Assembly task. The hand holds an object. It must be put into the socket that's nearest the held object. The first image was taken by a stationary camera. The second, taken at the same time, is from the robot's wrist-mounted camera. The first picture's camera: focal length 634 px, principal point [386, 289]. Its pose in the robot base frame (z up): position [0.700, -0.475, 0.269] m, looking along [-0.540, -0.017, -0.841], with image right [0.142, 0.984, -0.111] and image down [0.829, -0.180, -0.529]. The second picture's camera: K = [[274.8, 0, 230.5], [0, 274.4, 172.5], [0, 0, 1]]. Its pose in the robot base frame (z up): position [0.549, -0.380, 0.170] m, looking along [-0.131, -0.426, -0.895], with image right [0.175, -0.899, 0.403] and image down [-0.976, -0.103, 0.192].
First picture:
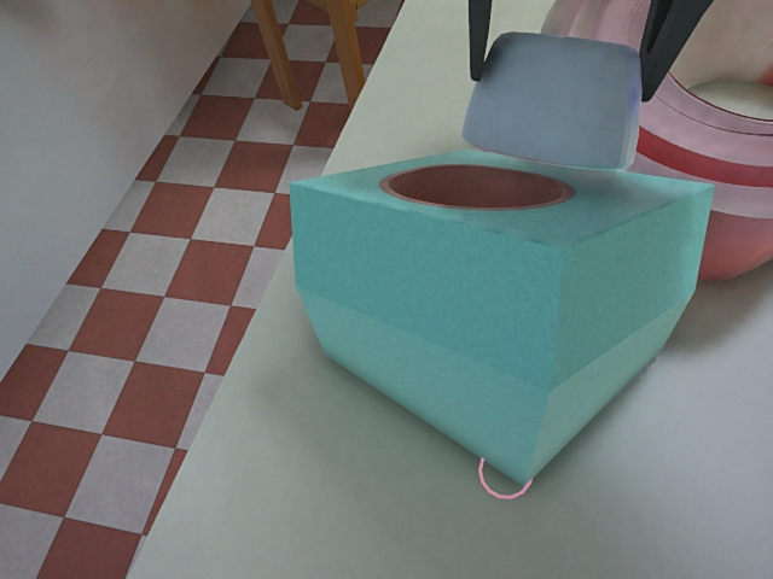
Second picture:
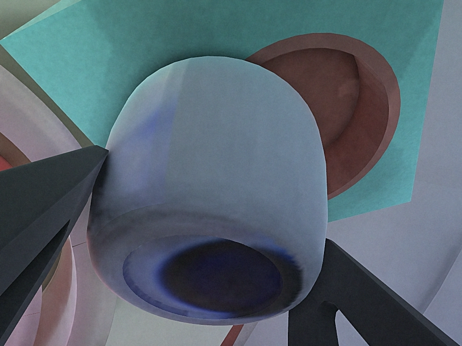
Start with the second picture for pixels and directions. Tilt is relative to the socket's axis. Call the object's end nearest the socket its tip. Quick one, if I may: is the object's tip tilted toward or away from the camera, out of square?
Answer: Away
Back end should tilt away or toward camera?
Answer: away
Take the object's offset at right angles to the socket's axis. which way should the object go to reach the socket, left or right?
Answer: right
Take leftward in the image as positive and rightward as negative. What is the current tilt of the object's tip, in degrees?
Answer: -6°
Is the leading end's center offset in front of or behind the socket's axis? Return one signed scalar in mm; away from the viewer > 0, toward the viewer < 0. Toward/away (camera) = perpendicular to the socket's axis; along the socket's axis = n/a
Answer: -9.1
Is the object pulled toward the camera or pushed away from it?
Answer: pulled
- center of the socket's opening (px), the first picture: [475, 183]
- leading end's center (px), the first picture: [543, 151]
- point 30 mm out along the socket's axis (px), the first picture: [479, 98]
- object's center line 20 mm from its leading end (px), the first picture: [554, 95]
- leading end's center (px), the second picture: [214, 167]
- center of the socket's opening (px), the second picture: [290, 151]
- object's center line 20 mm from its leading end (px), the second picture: [207, 217]
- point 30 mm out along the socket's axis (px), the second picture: [314, 220]
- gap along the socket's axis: 10.3 mm
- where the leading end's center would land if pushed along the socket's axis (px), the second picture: [213, 146]
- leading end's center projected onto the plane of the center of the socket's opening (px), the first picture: [540, 178]
